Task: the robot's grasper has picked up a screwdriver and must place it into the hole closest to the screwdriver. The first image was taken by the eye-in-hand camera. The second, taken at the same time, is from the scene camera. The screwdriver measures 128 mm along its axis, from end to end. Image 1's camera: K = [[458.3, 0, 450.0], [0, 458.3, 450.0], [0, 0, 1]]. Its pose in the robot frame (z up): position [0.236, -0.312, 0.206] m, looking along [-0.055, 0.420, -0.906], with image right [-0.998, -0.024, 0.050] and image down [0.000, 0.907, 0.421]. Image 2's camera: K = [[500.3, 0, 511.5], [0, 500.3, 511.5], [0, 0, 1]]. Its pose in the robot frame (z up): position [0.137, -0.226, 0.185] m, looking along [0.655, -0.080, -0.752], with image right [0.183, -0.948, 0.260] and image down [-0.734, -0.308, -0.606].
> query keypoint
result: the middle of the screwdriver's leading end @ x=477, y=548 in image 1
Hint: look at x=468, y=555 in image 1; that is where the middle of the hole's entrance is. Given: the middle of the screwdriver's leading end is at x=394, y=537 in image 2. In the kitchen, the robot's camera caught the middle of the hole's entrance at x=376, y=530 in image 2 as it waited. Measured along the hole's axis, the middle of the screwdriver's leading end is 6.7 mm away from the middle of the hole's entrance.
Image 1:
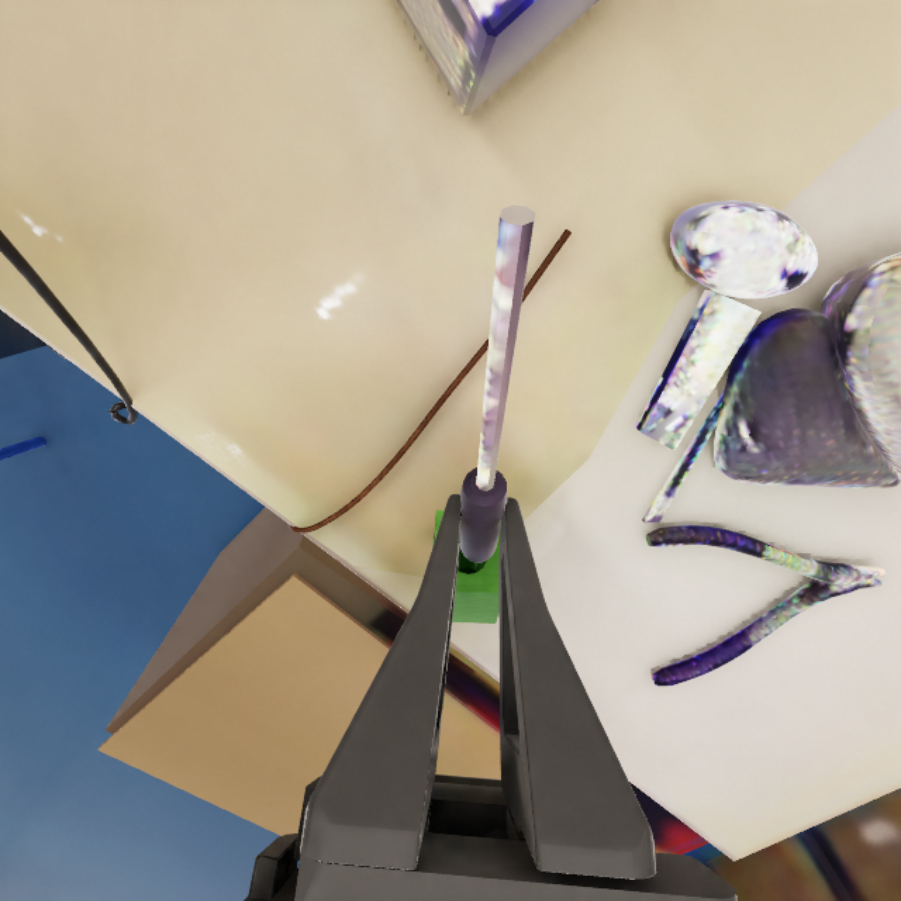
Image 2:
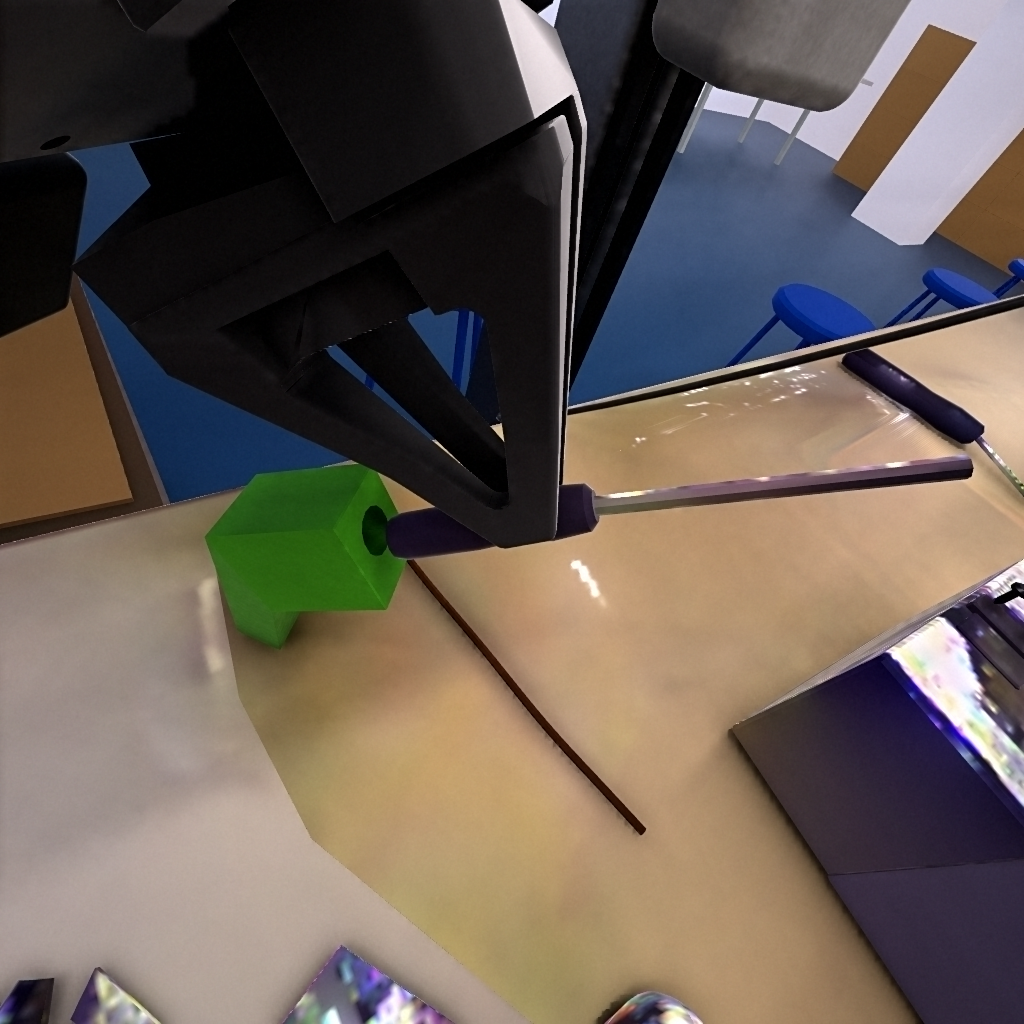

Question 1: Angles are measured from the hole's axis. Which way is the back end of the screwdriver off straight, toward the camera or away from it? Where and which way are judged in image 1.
Toward the camera, by 5°.
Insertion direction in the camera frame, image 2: [-0.96, 0.07, 0.27]
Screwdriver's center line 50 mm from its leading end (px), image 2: x=571, y=513

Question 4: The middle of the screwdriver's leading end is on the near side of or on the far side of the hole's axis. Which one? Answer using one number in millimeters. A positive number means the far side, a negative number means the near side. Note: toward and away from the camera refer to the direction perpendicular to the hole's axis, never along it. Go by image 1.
0
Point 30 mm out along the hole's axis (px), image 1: x=471, y=519

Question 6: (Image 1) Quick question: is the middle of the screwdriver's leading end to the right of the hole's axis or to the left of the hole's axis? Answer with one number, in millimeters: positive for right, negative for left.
3

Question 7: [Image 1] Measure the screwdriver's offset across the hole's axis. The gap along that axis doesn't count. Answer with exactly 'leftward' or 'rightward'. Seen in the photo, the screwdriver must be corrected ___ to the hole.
leftward
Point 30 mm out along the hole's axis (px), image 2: x=476, y=524
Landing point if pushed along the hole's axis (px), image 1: x=476, y=555
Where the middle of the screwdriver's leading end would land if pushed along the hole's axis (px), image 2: x=372, y=539
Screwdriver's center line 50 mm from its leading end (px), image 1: x=484, y=489

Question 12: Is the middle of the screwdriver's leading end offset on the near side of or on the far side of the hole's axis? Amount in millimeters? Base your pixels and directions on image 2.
Near side, 2 mm

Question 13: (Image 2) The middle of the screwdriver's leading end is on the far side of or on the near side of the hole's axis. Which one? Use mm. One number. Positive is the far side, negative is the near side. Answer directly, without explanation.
-2
